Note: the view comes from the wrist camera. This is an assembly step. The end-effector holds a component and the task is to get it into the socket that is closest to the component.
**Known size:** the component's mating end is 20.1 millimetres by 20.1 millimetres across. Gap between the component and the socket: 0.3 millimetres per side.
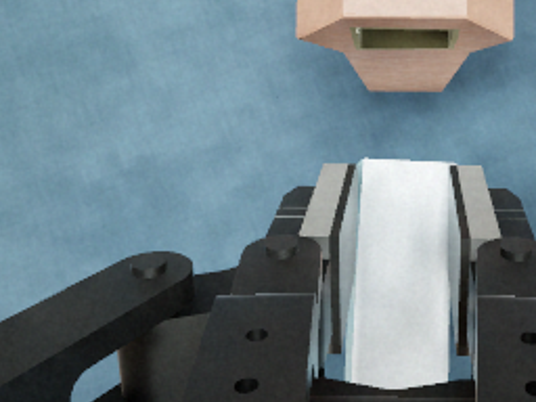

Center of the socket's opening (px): (405, 39)
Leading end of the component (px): (402, 165)
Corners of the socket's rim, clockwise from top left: (355, 28), (454, 29), (448, 49), (361, 48)
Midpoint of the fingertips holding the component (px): (402, 221)
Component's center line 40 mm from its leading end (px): (400, 356)
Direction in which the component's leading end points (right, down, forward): [0.00, -0.95, 0.31]
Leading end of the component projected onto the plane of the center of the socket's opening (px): (403, 39)
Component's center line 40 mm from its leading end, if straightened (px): (401, 353)

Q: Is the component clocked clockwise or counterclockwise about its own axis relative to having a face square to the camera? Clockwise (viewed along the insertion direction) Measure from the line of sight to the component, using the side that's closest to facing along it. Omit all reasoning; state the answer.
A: Clockwise

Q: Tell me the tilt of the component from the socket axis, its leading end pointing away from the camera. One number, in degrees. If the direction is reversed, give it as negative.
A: 12

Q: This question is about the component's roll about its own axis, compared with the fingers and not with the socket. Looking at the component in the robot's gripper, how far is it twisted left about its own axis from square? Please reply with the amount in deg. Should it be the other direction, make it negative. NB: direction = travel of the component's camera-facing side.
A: -11

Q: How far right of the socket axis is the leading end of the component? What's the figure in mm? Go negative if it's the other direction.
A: -0.4

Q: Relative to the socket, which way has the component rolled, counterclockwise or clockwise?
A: Clockwise
